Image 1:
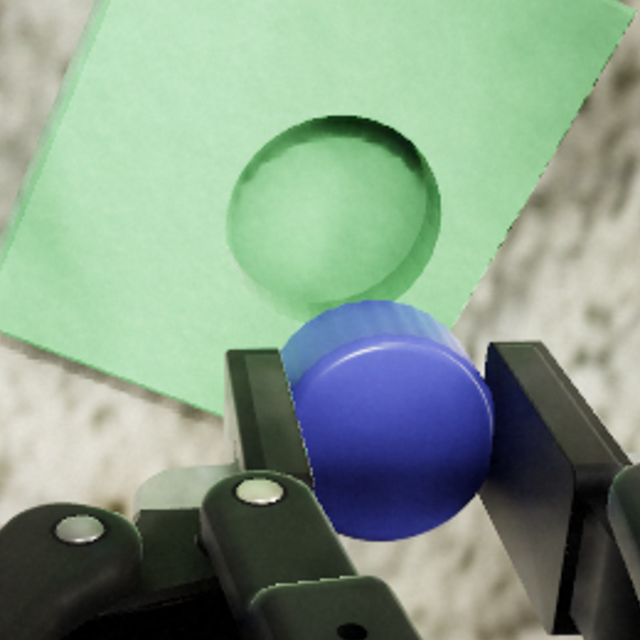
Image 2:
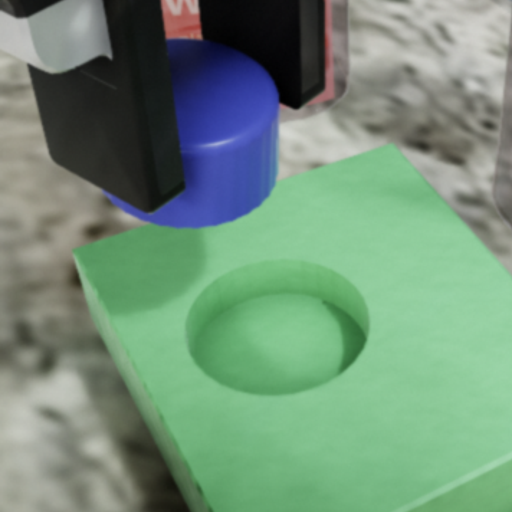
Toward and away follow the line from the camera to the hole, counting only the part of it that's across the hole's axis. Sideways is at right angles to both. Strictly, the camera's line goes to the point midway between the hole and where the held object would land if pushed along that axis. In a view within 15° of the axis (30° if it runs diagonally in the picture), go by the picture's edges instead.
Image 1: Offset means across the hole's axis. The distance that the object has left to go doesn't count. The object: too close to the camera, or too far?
Too far
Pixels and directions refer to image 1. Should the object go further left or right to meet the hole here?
right
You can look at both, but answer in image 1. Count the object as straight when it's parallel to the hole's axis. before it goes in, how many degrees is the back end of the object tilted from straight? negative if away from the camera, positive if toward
+7°
